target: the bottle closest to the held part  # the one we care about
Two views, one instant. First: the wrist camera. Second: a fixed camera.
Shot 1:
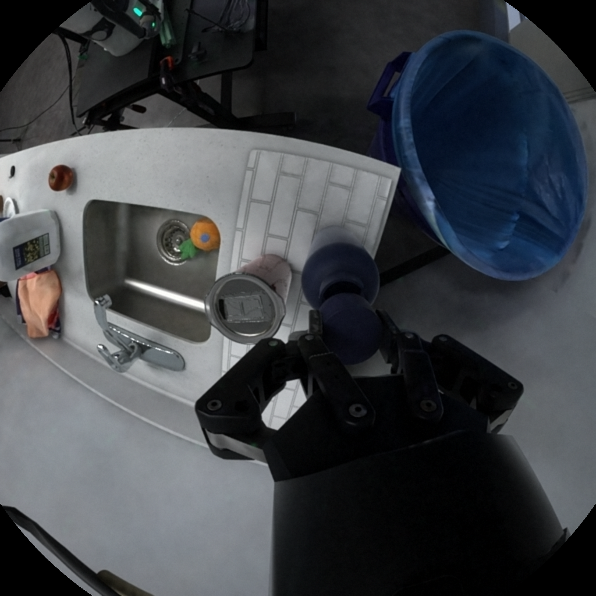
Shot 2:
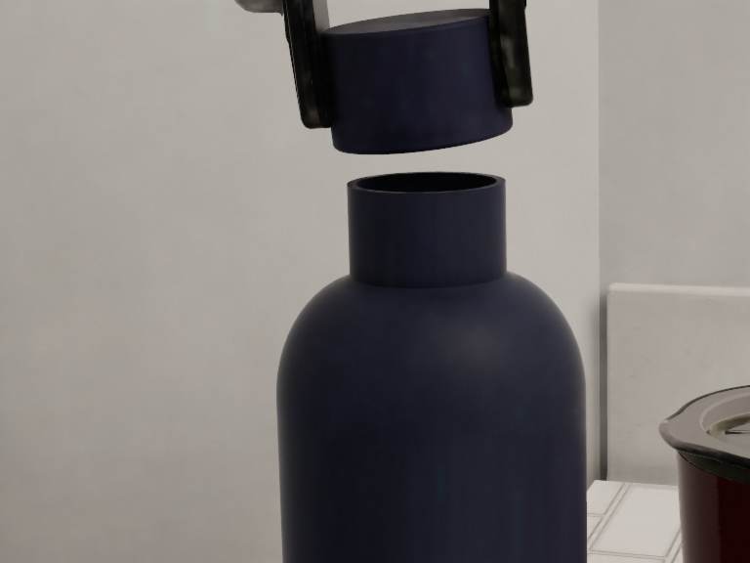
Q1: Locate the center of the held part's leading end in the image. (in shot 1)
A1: x=345, y=320

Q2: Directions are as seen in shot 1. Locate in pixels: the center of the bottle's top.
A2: x=343, y=302

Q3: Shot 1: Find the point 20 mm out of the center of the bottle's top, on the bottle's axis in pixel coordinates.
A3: x=345, y=313

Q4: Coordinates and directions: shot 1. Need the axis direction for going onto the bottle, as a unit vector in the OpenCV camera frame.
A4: [0.11, -0.38, 0.92]

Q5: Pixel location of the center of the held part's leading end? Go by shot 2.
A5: x=423, y=138

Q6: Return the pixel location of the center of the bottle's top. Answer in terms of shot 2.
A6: x=426, y=181

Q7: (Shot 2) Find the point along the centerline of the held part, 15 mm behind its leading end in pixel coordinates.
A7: x=415, y=74

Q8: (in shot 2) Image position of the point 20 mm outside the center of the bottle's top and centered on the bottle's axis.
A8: x=424, y=94

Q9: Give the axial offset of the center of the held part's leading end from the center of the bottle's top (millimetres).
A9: 9 mm

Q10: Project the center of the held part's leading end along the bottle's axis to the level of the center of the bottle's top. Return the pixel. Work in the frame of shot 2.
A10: x=424, y=176

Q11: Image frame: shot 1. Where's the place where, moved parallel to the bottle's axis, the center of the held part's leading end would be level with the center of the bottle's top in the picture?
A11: x=344, y=314

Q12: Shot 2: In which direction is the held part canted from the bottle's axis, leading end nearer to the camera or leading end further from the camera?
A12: Further

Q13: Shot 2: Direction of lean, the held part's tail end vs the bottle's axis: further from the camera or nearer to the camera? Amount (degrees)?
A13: Nearer, 2.3°

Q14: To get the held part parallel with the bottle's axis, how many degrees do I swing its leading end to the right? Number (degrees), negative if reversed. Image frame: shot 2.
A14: -5.3

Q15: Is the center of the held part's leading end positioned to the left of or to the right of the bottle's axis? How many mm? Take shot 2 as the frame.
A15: 0 mm

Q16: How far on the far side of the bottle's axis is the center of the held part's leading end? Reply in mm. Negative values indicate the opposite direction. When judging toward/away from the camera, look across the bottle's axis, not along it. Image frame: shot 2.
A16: 10

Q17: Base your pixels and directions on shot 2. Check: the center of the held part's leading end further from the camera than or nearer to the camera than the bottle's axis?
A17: Further

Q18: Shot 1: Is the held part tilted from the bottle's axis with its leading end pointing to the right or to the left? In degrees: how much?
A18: Left, 5.5°
